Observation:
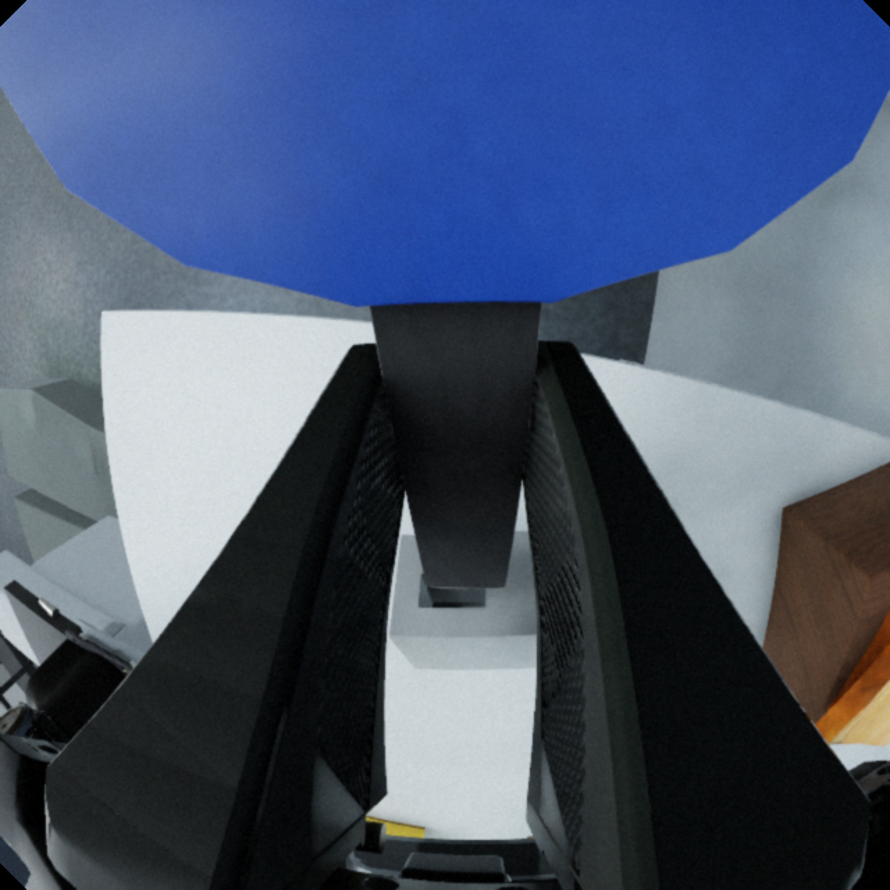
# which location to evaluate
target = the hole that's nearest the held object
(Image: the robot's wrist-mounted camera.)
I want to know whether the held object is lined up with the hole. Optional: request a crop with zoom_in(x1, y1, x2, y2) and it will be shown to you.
zoom_in(350, 390, 610, 650)
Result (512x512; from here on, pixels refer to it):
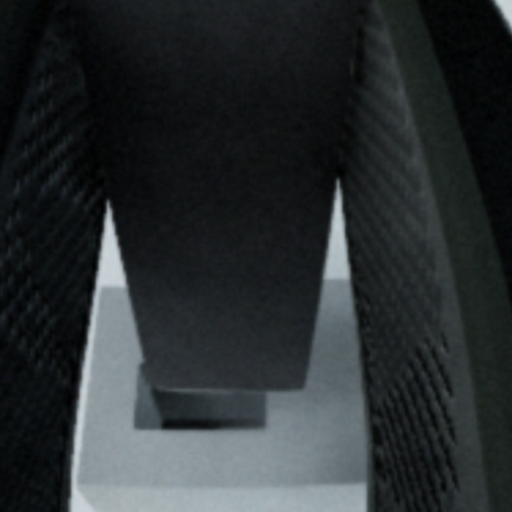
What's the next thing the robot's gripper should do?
Swing the held object's rear end 4° left, pivoting on its leading end. Move the held object 5 mm left and 7 mm farther from the camera. Then slide it straight in.
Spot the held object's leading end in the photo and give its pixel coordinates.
(229, 376)
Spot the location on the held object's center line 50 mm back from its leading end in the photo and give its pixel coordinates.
(221, 138)
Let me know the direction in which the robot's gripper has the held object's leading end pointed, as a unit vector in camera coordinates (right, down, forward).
[0.06, 0.68, 0.73]
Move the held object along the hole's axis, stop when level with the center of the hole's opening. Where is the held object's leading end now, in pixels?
(238, 423)
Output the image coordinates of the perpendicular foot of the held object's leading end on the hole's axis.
(186, 344)
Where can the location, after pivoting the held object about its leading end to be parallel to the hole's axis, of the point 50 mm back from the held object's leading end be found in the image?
(180, 137)
